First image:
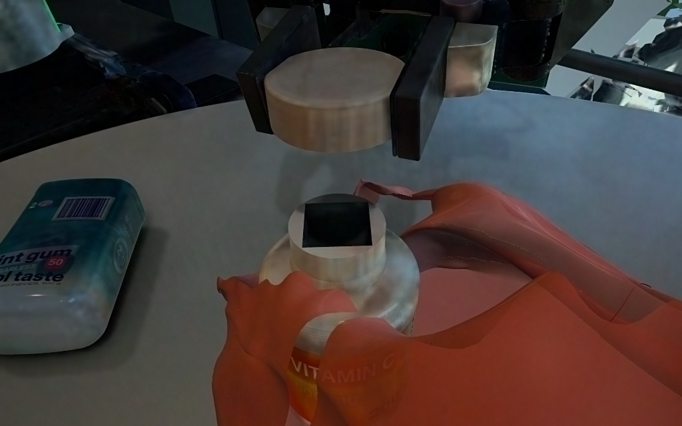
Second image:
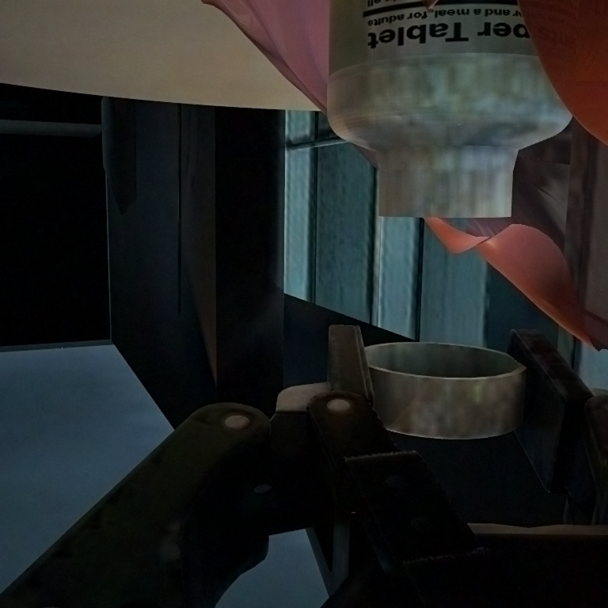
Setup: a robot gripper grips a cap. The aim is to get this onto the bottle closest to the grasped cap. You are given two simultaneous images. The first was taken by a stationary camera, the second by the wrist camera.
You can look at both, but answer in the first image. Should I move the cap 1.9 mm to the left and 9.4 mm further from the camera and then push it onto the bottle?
No. That move goes the wrong way. Move the cap 1.9 mm to the left and 9.4 mm nearer to the camera. Then slide it straight on.
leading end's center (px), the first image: (339, 116)
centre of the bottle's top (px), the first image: (337, 223)
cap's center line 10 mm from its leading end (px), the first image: (337, 82)
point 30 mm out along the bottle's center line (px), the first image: (333, 141)
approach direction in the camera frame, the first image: [0.03, 0.76, 0.64]
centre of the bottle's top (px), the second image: (443, 216)
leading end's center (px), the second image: (438, 358)
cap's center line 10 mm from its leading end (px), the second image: (436, 400)
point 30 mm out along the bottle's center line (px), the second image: (440, 339)
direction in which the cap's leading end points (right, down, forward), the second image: [0.02, -0.99, -0.14]
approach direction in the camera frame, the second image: [0.00, -0.99, -0.15]
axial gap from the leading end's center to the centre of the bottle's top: 32.5 mm
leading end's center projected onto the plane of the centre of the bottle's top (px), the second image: (442, 217)
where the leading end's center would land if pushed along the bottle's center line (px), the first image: (342, 204)
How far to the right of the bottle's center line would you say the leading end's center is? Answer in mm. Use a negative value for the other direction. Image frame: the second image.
-0.3
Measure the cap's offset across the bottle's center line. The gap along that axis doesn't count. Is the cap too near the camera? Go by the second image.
Yes
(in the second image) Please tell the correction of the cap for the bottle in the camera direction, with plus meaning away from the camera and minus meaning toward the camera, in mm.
+9.6 mm
